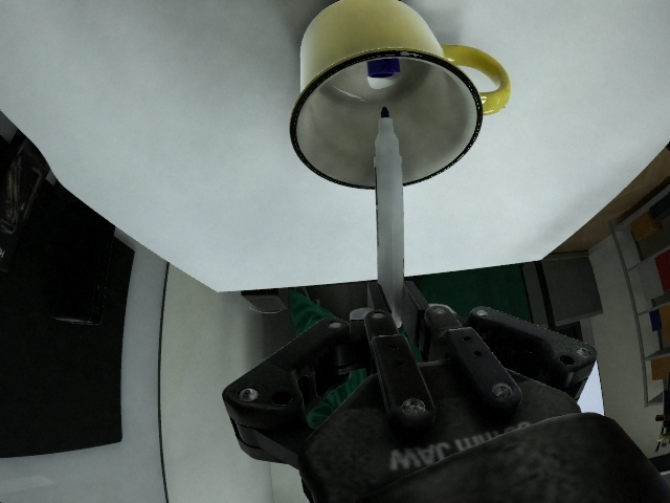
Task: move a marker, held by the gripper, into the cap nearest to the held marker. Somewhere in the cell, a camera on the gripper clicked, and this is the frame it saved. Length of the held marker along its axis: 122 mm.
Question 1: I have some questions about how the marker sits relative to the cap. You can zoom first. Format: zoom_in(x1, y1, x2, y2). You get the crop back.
zoom_in(340, 50, 450, 160)
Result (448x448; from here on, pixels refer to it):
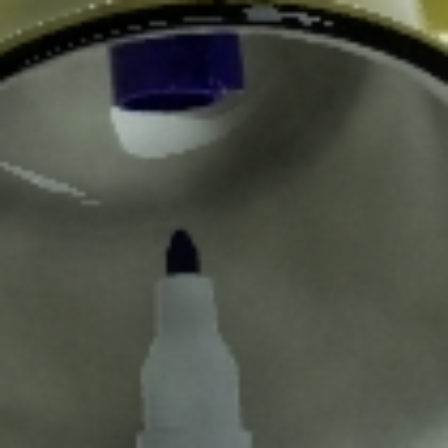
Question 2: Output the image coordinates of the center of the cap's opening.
(168, 102)
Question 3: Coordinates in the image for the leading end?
(180, 229)
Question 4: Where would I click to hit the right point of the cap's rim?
(216, 99)
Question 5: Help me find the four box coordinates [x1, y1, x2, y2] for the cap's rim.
[121, 92, 215, 111]
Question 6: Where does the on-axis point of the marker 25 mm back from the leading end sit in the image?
(191, 408)
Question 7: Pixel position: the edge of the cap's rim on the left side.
(121, 105)
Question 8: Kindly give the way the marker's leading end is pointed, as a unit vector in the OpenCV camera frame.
[-0.04, -0.99, -0.15]
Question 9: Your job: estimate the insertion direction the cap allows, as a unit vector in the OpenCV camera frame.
[-0.09, -0.93, -0.35]
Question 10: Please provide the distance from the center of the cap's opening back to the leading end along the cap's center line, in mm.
20 mm
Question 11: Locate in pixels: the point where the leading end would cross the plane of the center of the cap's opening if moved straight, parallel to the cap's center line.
(167, 90)
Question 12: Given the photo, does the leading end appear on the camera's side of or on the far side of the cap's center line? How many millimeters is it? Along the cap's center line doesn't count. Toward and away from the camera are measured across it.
Can't tell exactly from this view: somewhere between 17 mm to the camera's side and 4 mm to the camera's side. I'd look again from closer, or from another side.
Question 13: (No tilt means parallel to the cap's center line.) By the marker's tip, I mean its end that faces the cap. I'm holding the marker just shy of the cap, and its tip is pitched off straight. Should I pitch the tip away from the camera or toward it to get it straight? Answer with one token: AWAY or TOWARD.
TOWARD
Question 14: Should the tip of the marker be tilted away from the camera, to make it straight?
No
